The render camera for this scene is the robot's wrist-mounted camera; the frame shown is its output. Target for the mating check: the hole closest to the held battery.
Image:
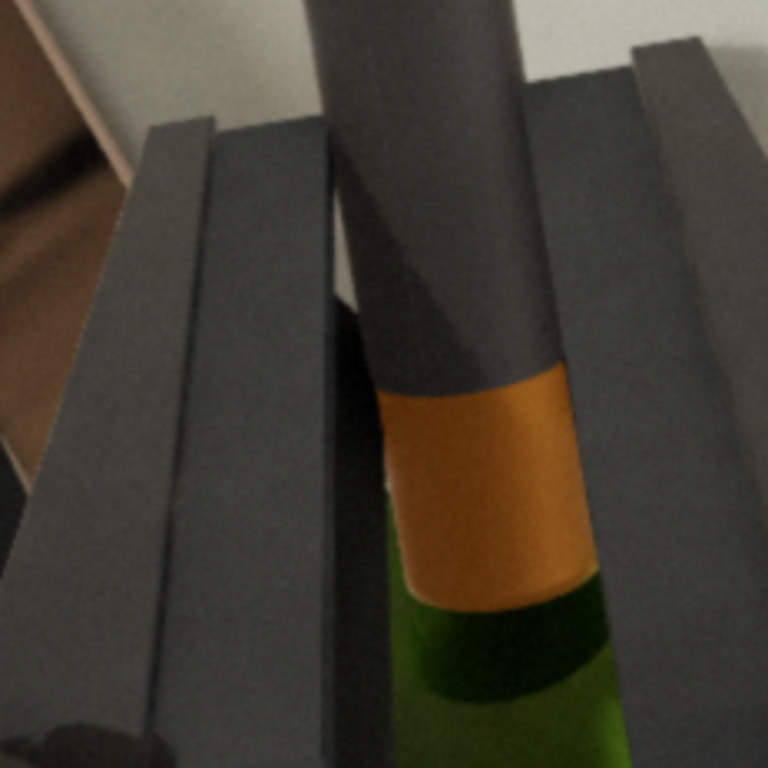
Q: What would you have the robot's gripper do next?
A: Swing the held battery's back end 14° to the left and 13° toward the viewer, pivoting on its leading end. Then slide it straight in.
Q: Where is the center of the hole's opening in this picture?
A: (514, 617)
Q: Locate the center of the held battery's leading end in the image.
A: (507, 591)
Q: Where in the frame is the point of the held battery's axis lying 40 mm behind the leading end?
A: (415, 42)
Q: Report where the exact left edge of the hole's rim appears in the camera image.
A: (408, 665)
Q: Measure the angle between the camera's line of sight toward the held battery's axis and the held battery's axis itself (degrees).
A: 66°
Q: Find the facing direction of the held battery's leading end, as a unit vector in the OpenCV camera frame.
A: [0.18, 0.96, 0.21]
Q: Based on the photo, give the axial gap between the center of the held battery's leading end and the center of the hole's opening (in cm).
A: 0.27 cm
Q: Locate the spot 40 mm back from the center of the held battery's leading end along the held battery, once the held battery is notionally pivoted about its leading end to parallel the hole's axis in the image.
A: (289, 120)
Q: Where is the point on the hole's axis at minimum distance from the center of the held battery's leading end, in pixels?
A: (501, 589)
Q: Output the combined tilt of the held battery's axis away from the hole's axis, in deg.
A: 19°
